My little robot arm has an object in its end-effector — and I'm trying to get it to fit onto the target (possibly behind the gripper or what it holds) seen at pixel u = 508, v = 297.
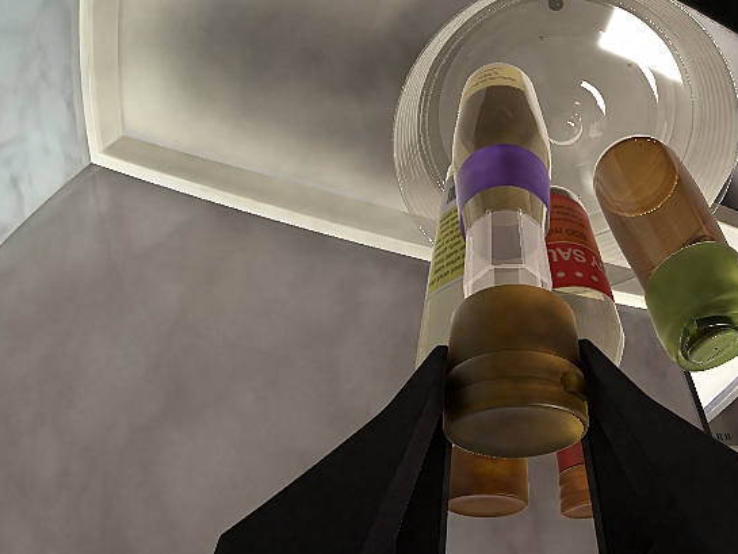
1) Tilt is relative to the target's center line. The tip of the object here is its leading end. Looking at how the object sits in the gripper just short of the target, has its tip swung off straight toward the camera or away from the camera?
Its tip has swung 4° toward the camera.
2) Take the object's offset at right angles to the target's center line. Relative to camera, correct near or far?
Far
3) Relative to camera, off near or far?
Near
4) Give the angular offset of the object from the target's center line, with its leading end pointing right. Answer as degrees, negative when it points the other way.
+1
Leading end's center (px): (512, 324)
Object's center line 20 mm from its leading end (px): (514, 387)
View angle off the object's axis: 52°
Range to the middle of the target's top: 13.2 cm
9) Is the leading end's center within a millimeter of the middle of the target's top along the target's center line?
No
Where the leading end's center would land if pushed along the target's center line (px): (510, 287)
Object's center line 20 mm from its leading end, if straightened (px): (516, 384)
